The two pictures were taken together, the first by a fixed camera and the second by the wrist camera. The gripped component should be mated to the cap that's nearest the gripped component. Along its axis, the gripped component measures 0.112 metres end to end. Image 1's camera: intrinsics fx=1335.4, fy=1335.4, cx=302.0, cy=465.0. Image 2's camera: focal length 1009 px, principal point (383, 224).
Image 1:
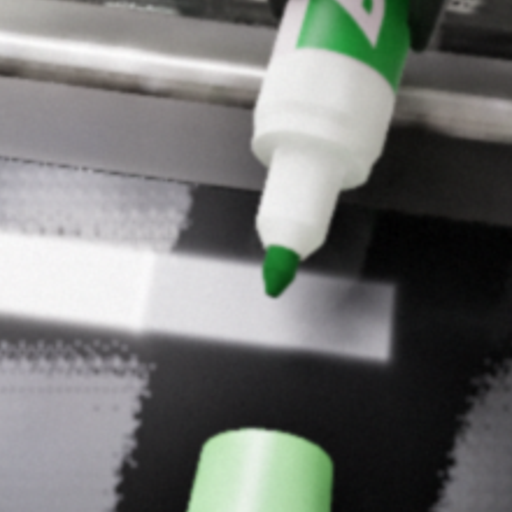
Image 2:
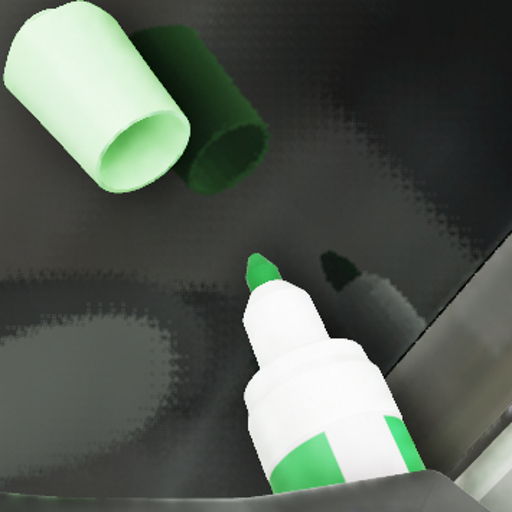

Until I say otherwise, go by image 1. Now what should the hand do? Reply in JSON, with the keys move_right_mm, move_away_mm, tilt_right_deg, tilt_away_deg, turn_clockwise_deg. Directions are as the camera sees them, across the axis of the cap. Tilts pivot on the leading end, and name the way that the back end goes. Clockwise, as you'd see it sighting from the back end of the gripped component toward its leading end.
{"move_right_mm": 2.2, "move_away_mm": -1.2, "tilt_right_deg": -8, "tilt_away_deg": 15, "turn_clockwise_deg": 0}
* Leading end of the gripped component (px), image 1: (271, 296)
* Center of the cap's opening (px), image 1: (267, 460)
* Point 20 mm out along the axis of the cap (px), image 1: (286, 318)
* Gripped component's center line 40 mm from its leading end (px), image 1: (349, 21)
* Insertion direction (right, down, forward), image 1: [-0.11, 0.89, -0.44]
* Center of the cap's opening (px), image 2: (143, 152)
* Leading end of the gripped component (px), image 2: (254, 256)
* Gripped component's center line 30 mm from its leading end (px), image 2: (337, 452)
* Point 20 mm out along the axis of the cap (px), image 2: (223, 249)
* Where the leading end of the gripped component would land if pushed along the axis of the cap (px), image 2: (157, 141)
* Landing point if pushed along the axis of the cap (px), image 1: (248, 462)
